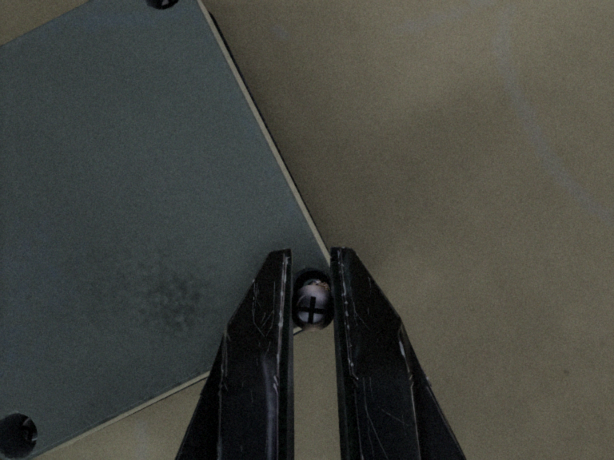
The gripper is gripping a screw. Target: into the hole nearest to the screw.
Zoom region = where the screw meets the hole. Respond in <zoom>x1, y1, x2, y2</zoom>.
<zoom>270, 250, 370, 350</zoom>
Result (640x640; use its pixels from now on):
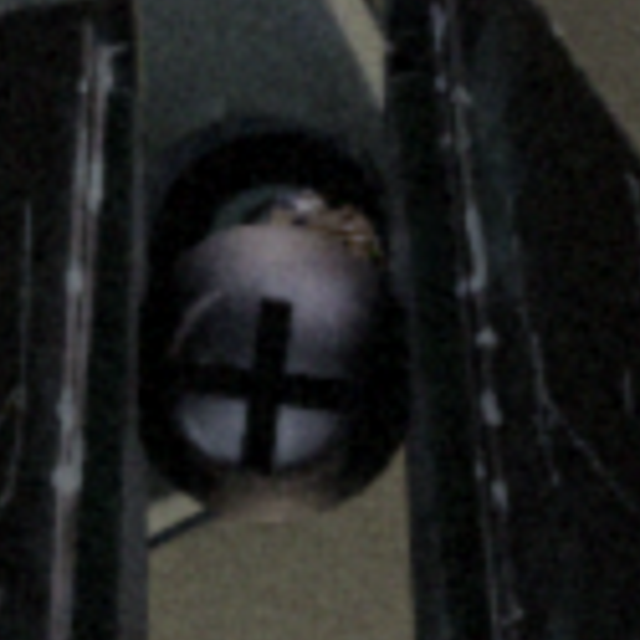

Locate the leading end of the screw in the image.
(312, 258)

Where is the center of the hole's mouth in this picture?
(254, 253)

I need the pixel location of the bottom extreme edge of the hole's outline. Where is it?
(254, 393)

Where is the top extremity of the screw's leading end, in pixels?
(311, 186)

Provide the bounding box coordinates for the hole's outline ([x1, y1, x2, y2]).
[116, 115, 392, 393]

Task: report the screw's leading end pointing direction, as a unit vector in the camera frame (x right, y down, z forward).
[0.06, -0.04, 1.00]

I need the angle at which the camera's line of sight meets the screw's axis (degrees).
8

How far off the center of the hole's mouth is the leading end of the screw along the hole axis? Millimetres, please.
Unclear when looking along the axis: about 0 to 9 mm. A side view would help.

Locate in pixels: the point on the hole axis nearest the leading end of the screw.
(252, 253)

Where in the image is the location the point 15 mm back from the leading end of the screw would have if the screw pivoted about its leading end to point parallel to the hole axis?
(280, 251)

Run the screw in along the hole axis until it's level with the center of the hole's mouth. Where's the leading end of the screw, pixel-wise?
(313, 259)

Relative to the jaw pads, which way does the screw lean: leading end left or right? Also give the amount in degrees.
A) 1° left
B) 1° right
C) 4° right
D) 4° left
C

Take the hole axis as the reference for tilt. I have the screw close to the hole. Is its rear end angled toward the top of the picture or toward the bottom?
Bottom

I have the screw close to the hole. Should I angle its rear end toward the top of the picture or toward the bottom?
Top

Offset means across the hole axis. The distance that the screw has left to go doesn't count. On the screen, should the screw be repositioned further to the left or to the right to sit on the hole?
It should be repositioned further to the left.

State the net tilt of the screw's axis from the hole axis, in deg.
8
